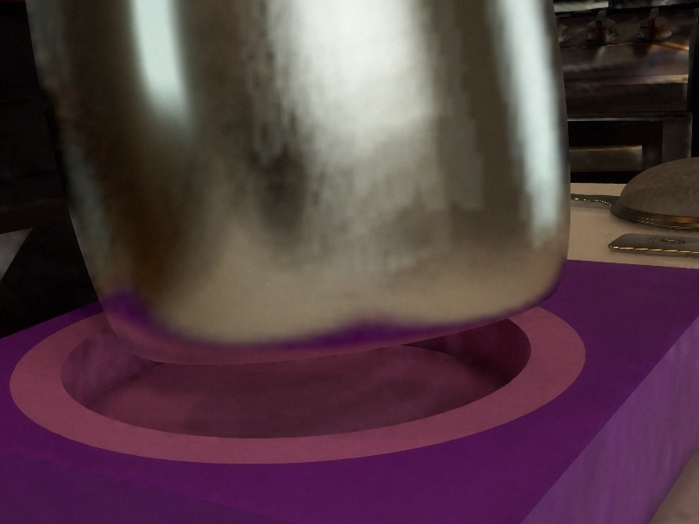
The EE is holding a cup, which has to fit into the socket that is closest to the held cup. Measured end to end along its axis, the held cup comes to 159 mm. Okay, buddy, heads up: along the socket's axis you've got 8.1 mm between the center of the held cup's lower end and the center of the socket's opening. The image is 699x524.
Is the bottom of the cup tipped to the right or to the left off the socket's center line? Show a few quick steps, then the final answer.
Bottom at [338, 316]
50 mm back along its center line: [296, 32]
If it were straight, that would be at [322, 27]
The difference has a component of 25.0 px to the left
At about 5.93 px/mm, that's 25.0 / 5.93 = 4.2 mm
Its top leans asin(4.2 / 50) = 5° that way, so its bottom points to the right
=> right
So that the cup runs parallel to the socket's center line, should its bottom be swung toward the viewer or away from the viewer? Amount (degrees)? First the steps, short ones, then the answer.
If it were straight, the cup would be seen about 73° from end-on
It's seen about 81° from end-on
Its top leans 81 - 73 = 8° away from the viewer, so its bottom points toward the viewer
=> away, 8°
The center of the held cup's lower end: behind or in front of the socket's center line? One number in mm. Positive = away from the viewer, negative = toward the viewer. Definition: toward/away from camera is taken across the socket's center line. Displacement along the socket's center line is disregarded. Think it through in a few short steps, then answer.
Bottom at [338, 316], socket at [291, 346]
Gap along the axis ≈ 8.1 mm
Pushed straight in, it lands at [340, 358]
Its miss has a component of 15.0 px toward the viewer
Scale that way ≈ 1.73 px/mm
Offset = 15.0 / 1.73 = 8.7 mm
=> -8.7
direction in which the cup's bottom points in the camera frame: [0.15, 0.98, 0.15]
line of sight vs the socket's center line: 72°
